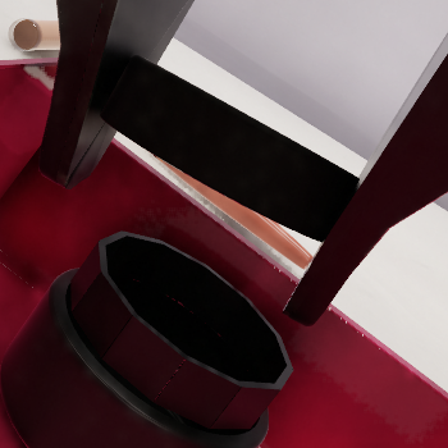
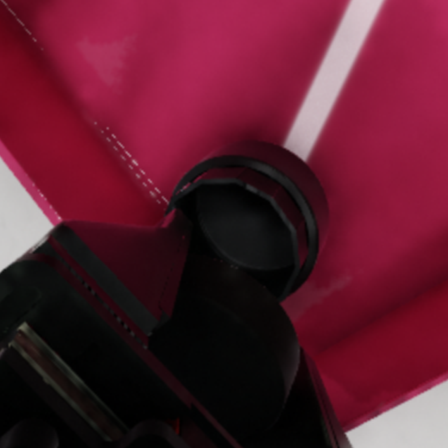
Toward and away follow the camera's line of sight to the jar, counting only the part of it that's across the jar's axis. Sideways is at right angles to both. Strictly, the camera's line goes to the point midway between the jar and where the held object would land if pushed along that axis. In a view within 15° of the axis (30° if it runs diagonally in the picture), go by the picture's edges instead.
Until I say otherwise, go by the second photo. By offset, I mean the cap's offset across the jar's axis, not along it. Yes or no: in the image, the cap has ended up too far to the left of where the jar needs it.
No
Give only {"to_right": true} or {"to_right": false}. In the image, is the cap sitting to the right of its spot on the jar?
{"to_right": true}
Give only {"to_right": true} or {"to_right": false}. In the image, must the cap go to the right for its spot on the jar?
{"to_right": false}
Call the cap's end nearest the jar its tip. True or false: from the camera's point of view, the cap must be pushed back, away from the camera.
False
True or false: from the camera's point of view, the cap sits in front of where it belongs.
False
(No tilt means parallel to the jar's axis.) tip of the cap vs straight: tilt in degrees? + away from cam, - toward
-12°
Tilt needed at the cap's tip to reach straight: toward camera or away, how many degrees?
Away, 12°
